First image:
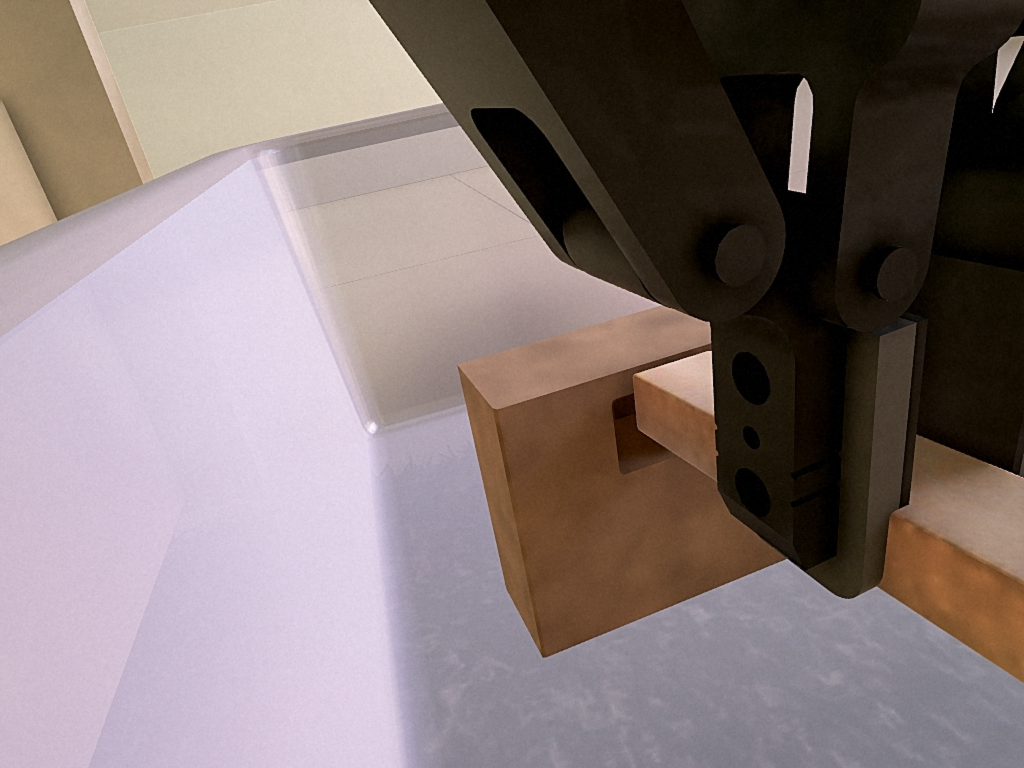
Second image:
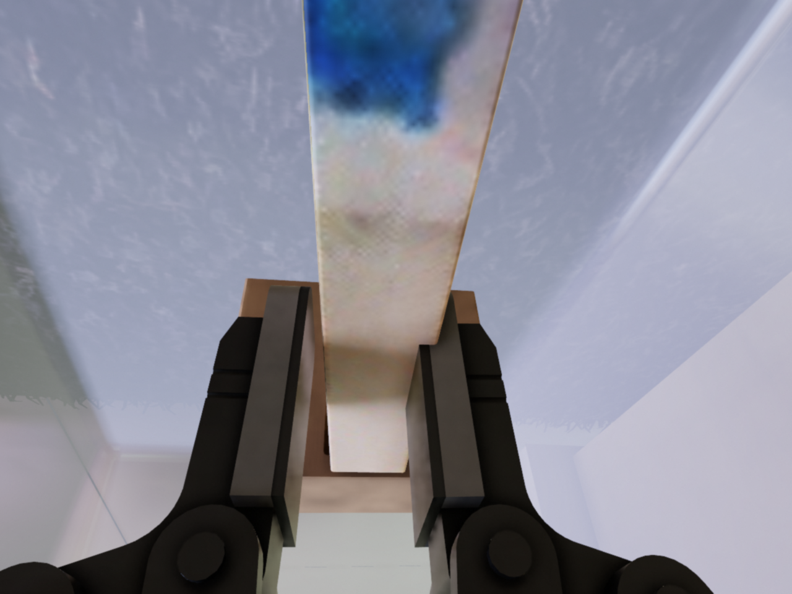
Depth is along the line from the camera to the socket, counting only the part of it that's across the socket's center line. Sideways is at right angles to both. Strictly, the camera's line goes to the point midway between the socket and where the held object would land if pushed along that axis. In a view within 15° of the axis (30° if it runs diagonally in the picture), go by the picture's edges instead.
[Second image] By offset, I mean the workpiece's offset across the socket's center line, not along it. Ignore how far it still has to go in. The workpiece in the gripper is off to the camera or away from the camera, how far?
To the camera, 8.0 mm.
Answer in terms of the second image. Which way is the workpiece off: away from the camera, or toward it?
toward
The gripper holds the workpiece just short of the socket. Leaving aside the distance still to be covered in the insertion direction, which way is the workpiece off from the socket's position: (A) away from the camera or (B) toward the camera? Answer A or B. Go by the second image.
B
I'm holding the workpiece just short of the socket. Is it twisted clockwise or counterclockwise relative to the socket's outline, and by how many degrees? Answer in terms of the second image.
Clockwise, 2 degrees.
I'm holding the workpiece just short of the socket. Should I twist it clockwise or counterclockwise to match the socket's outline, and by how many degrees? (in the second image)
Counterclockwise, 2 degrees.
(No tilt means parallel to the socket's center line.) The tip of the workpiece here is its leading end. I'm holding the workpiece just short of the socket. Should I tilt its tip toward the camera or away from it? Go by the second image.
Toward the camera.
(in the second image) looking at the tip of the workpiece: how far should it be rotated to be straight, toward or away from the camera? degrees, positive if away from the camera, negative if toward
-2°
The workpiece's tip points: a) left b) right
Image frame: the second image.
b
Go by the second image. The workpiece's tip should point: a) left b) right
a
